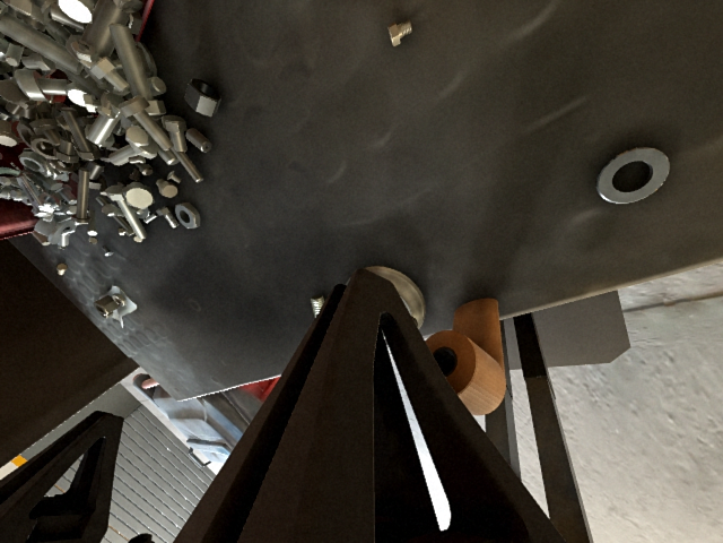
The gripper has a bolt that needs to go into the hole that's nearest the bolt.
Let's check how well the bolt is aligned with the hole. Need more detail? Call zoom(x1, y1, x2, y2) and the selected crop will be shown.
zoom(390, 290, 510, 410)
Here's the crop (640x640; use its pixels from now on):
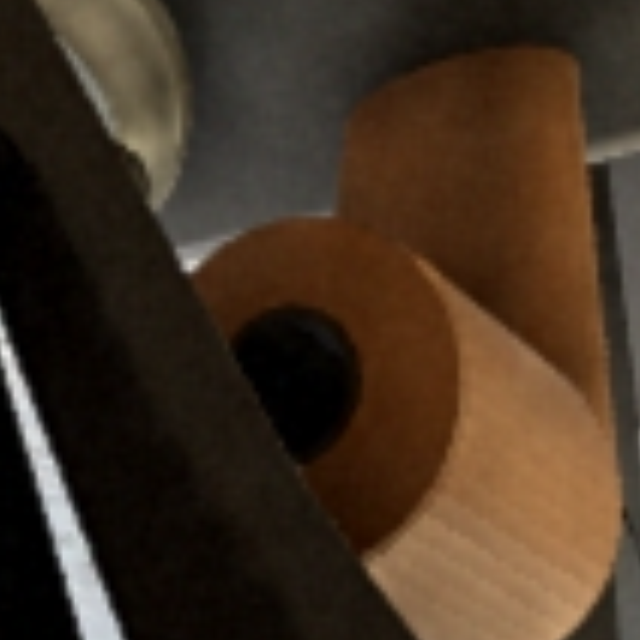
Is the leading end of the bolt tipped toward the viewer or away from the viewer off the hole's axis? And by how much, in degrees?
7 degrees toward
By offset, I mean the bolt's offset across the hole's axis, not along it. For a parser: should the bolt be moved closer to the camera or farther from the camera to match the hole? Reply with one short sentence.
It should be moved closer to the camera.
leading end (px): (123, 197)
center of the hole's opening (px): (284, 384)
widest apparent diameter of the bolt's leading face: 91 px
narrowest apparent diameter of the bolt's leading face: 59 px
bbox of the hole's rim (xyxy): [224, 317, 348, 454]
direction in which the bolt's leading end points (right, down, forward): [0.77, 0.50, 0.39]
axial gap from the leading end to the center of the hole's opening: 9 mm
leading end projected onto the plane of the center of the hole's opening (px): (198, 251)
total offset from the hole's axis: 12 mm
